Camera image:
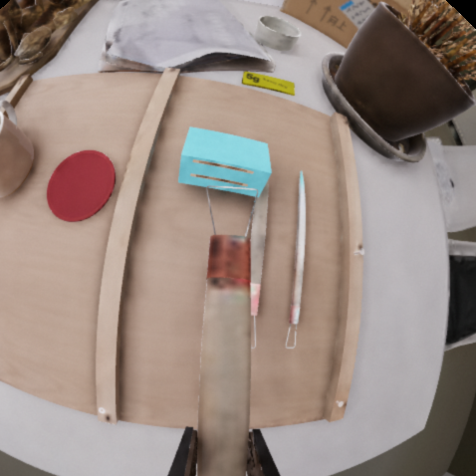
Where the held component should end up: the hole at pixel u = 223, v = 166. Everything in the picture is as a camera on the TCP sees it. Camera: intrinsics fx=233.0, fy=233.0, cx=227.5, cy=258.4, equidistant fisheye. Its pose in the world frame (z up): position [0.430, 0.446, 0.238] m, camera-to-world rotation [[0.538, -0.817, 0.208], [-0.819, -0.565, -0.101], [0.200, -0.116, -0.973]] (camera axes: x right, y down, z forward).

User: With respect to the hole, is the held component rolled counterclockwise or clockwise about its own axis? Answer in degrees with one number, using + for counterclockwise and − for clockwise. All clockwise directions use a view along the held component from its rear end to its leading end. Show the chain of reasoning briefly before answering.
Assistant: Across its leading end, its midline runs from (207, 185) to (257, 189)
Matched to the hole, that would run from (207, 182) to (256, 192)
So it's rolled about 10° counterclockwise
Answer: 10
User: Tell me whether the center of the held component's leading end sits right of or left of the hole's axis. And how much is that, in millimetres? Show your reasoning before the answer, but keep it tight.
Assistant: Leading end at (232, 187), hole at (223, 166)
Gap along the axis ≈ 23.0 mm
Pushed straight in, it lands at (233, 168)
Its miss has a component of 9.6 px right
Scale that way ≈ 1.17 px/mm
Offset = 9.6 / 1.17 = 8.2 mm
Answer: right, 8.2 mm
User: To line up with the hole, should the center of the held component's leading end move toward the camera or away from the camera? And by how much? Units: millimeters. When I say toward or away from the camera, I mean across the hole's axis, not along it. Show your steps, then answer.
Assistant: Leading end at (232, 187), hole at (223, 166)
Gap along the axis ≈ 23.0 mm
Pushed straight in, it lands at (233, 168)
Its miss has a component of 1.9 px away from the camera
Scale that way ≈ 0.87 px/mm
Offset = 1.9 / 0.87 = 2.2 mm
Answer: toward, 2.2 mm
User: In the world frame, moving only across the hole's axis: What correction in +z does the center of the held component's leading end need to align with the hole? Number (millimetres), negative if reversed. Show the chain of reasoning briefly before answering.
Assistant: Move right ≈ -8.2 mm, along [0.50, -0.85, 0.17]
Move away from the camera ≈ -2.2 mm, along [-0.21, -0.31, -0.92]
z: -8.2 × 0.17 + -2.2 × -0.92 = 0.6 mm
Answer: 0.6
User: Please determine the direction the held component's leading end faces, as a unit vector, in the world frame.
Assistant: [0.84, 0.42, -0.34]
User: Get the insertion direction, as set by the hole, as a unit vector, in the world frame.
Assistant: [0.84, 0.42, -0.34]
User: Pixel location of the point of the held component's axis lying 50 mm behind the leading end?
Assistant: (230, 240)
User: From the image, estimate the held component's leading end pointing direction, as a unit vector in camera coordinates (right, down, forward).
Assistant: [0.04, -0.89, 0.46]
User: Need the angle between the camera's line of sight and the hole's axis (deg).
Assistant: 40°
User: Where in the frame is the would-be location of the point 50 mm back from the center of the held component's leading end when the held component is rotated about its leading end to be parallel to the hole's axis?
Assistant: (230, 240)
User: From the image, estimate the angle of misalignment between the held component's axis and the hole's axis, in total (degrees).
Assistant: 0°
